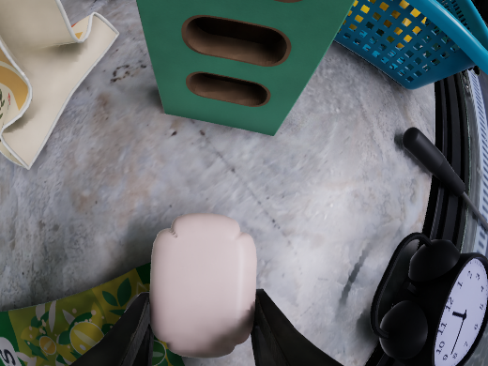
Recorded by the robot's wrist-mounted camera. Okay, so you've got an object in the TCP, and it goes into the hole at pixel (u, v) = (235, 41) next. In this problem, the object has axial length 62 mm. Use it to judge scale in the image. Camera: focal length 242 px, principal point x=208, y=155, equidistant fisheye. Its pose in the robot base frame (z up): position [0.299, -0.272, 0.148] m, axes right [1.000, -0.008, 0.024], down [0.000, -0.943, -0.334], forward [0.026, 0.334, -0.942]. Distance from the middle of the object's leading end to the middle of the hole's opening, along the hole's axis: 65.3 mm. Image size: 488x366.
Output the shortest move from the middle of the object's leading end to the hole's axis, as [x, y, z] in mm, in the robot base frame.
[-2.3, 0.5, 28.9]
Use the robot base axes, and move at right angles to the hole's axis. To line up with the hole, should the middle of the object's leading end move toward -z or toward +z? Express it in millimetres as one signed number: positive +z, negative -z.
28.9
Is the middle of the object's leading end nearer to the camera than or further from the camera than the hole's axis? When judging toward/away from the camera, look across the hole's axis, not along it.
Further
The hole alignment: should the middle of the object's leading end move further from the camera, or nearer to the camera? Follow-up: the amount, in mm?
Nearer, 28.9 mm
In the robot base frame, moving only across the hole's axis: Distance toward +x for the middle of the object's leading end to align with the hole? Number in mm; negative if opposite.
-2.3
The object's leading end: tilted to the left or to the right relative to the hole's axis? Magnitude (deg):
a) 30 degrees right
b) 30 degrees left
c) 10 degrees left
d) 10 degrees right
c
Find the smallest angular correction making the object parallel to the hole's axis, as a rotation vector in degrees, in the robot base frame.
[1, 0, -10]
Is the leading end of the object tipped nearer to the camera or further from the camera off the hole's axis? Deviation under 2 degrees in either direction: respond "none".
none
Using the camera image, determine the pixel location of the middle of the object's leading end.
x=205, y=213
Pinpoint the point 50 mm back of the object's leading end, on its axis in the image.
x=200, y=331
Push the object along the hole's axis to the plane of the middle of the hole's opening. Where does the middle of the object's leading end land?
x=233, y=83
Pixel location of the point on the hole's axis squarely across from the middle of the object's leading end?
x=199, y=201
